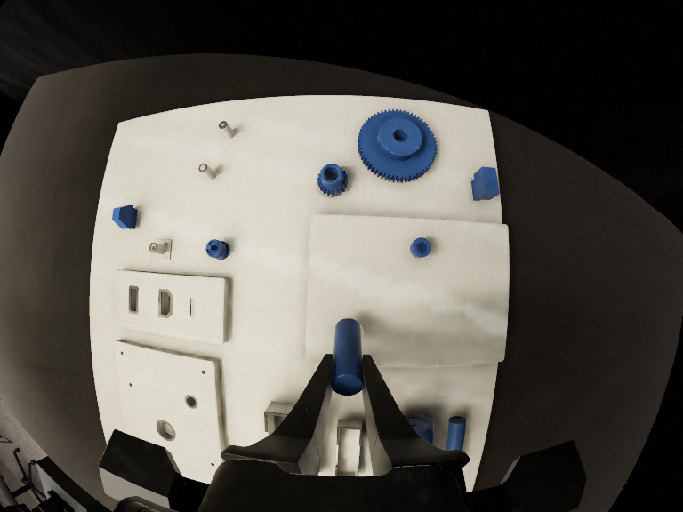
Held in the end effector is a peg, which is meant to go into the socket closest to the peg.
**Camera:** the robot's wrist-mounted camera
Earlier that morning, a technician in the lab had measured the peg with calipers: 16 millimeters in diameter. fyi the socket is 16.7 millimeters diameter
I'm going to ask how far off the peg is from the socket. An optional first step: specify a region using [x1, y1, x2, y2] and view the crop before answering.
[280, 260, 430, 410]
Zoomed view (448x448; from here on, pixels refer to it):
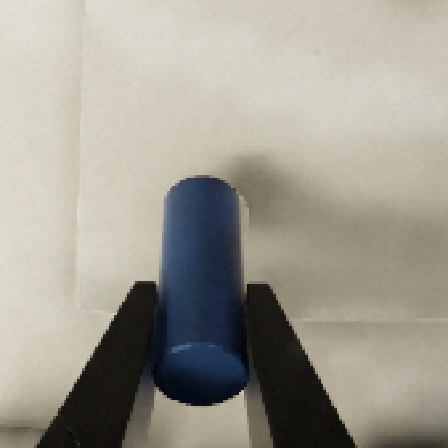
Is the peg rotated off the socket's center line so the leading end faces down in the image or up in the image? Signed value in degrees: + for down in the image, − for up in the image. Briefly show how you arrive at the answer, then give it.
Leading end at (201, 205)
30 mm back along its center line: (201, 301)
If it were straight, that would be at (201, 231)
The difference has a component of 74.6 px down in the image
At about 5.36 px/mm, that's 74.6 / 5.36 = 13.9 mm
Its back end leans asin(13.9 / 30) = 28° that way, so its leading end points up in the image
Answer: -28
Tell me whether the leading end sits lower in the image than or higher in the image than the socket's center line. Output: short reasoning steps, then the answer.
Leading end at (201, 205), socket at (211, 217)
Gap along the axis ≈ 15.8 mm
Pushed straight in, it lands at (202, 194)
Its miss has a component of 22.4 px up in the image
Scale that way ≈ 4.28 px/mm
Offset = 22.4 / 4.28 = 5.2 mm
Answer: Higher
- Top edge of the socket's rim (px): (211, 180)
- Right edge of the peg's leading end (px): (240, 205)
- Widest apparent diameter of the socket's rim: 73 px
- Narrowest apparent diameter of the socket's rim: 71 px
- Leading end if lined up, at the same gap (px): (212, 229)
